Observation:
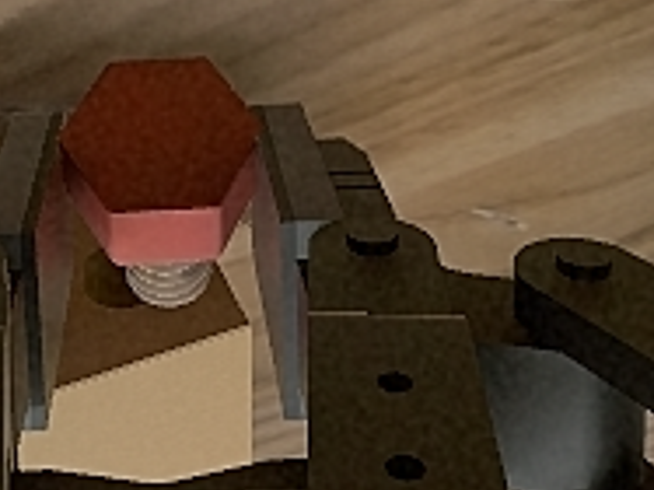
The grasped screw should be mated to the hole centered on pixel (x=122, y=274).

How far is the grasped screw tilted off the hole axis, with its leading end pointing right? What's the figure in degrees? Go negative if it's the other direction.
+1

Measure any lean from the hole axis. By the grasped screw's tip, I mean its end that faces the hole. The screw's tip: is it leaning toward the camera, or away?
away

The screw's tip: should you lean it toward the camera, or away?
toward

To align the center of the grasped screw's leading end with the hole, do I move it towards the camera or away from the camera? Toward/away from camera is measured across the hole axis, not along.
Away

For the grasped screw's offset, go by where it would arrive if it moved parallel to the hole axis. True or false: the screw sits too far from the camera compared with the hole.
False

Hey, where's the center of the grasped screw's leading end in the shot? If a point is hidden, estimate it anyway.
(169, 268)

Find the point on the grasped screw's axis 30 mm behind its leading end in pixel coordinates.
(161, 148)

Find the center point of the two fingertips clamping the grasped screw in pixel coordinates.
(160, 200)

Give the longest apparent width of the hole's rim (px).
86 px

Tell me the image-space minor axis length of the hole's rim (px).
66 px

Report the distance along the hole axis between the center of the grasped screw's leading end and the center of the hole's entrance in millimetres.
12.9 mm

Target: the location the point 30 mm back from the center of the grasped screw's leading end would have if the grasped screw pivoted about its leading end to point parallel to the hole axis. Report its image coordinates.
(162, 102)

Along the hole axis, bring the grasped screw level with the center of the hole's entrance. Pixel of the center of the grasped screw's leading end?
(171, 331)

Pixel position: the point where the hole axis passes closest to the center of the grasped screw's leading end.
(118, 212)
